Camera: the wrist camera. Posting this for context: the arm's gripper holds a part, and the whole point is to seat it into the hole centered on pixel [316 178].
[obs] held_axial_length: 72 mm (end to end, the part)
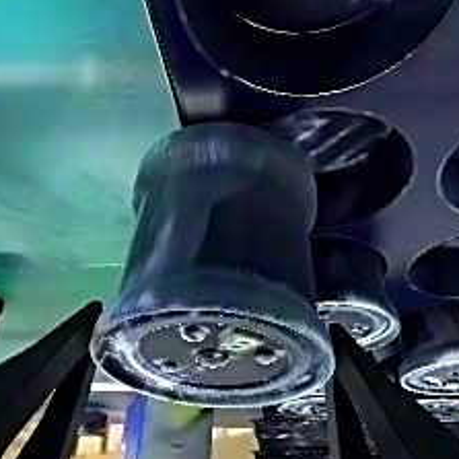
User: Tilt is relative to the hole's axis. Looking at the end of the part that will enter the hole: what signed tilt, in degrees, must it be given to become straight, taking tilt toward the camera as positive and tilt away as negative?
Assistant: 5°
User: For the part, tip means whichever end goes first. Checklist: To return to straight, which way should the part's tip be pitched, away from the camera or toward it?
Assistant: The tip should be pitched 5° toward the camera.
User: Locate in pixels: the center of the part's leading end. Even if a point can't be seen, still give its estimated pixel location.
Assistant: (225, 192)
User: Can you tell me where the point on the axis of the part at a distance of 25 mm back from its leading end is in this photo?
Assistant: (221, 242)
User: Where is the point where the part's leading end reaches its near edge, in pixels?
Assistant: (216, 120)
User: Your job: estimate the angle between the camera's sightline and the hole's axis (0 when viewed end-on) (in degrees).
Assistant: 50
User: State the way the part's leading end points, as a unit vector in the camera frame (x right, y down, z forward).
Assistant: [0.06, -0.77, 0.64]
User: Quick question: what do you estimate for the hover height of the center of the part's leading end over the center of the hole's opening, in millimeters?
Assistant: 8.3
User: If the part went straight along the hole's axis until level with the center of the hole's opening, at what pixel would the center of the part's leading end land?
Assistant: (226, 176)
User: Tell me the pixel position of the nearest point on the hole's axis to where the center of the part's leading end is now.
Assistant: (318, 194)
